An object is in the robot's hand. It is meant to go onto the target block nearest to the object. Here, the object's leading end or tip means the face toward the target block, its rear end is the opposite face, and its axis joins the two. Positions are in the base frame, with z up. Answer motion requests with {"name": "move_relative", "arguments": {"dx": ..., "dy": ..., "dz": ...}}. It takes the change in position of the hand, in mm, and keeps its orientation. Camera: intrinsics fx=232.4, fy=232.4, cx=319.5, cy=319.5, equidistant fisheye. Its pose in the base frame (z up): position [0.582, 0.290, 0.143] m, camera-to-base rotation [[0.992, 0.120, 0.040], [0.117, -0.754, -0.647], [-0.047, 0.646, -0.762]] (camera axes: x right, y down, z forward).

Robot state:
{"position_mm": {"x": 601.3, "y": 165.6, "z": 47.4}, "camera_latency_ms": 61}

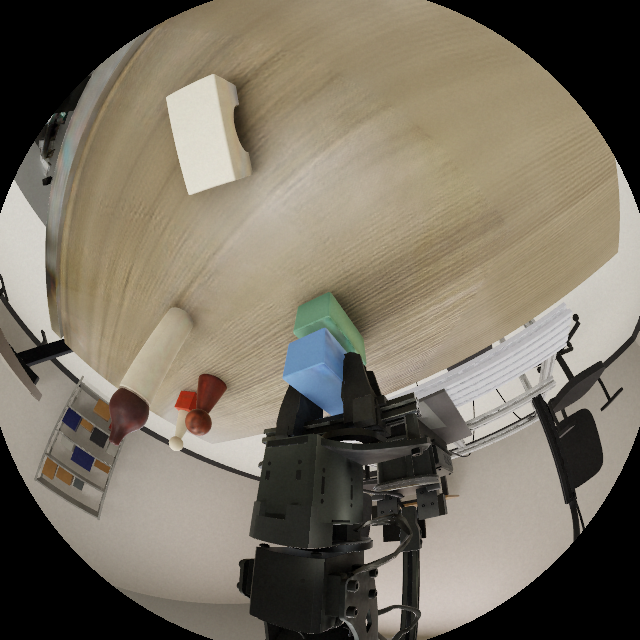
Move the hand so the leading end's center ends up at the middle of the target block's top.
{"name": "move_relative", "arguments": {"dx": 0.4, "dy": -0.2, "dz": -10.9}}
